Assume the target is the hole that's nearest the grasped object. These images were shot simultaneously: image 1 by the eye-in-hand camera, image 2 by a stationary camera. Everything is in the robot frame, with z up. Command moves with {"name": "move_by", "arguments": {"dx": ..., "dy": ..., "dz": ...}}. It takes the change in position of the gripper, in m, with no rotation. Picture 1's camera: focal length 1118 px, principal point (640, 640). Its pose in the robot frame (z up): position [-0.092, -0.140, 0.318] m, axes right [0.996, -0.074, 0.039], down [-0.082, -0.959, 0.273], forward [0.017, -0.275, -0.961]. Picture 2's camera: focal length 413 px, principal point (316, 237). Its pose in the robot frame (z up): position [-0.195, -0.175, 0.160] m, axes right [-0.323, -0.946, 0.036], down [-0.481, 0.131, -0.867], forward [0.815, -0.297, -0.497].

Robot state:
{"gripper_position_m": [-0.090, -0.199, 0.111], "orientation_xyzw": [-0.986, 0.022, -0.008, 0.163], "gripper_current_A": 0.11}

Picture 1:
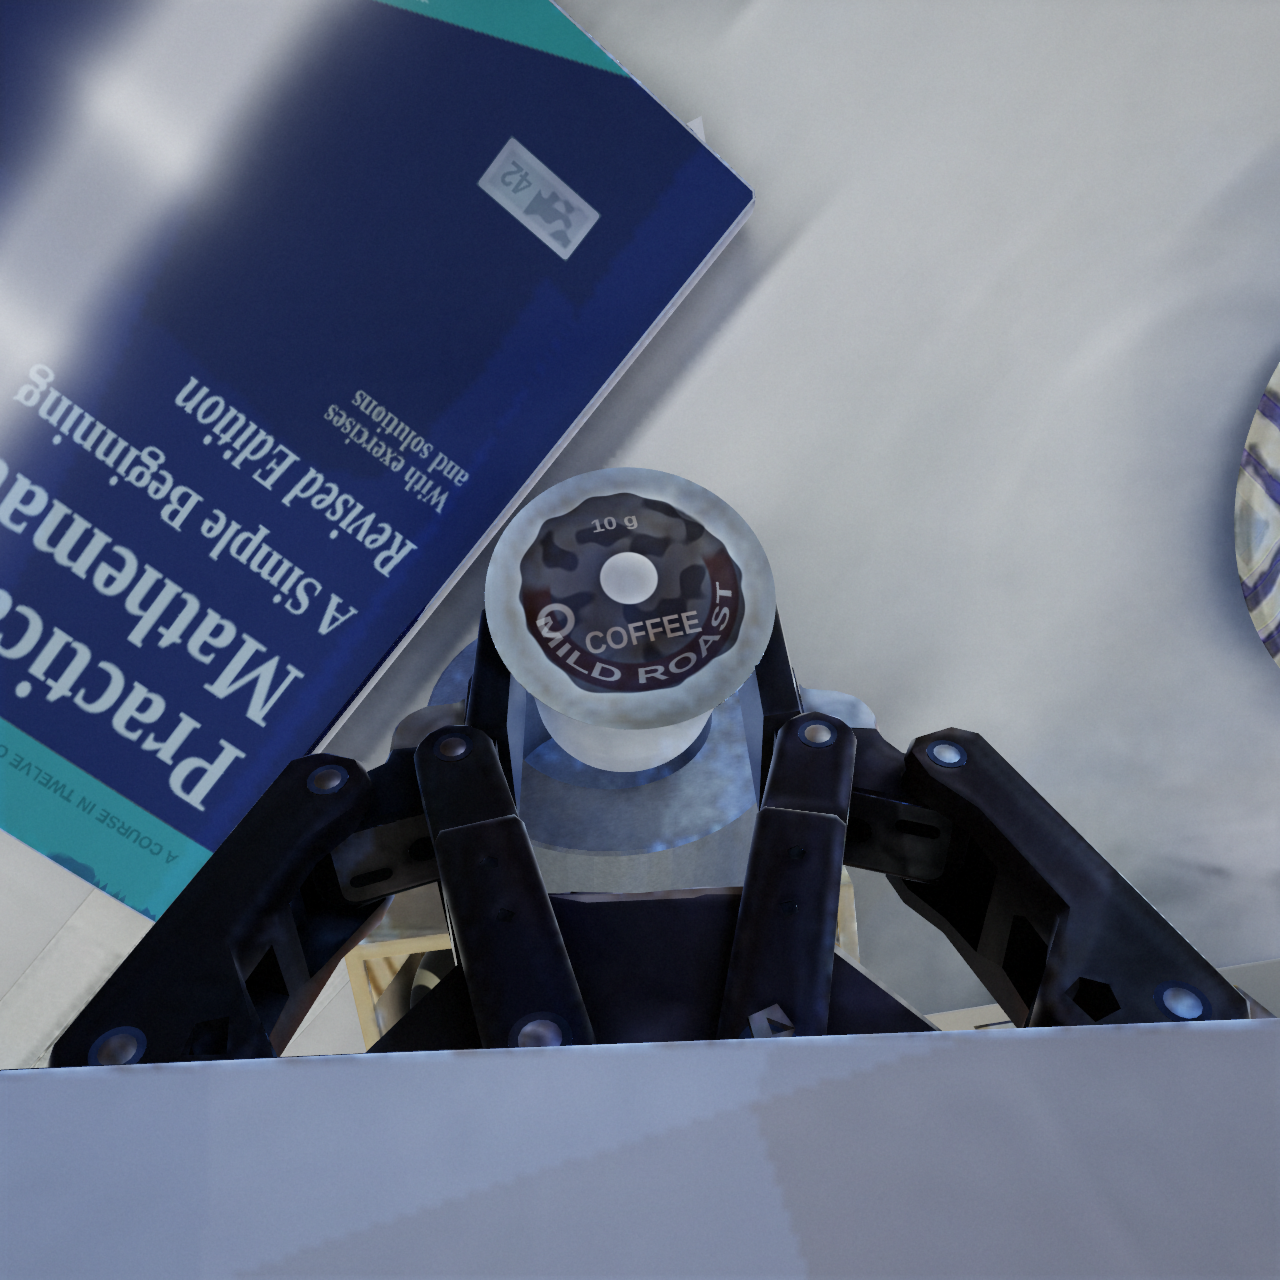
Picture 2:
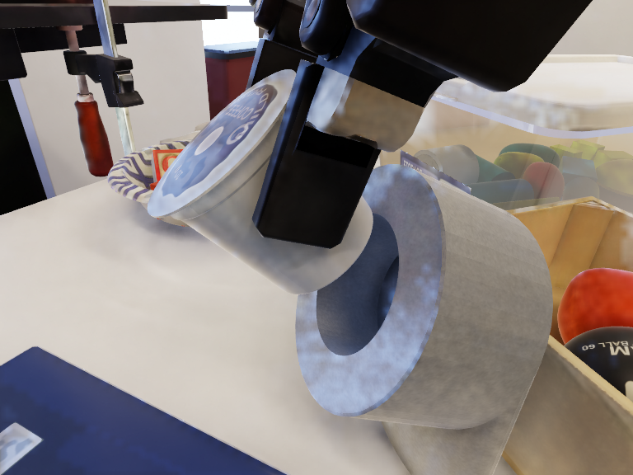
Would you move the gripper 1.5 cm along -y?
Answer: {"name": "move_by", "arguments": {"dx": 0.000, "dy": -0.015, "dz": 0.000}}

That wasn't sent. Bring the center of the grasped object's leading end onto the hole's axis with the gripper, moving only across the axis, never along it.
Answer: {"name": "move_by", "arguments": {"dx": -0.003, "dy": 0.004, "dz": -0.007}}
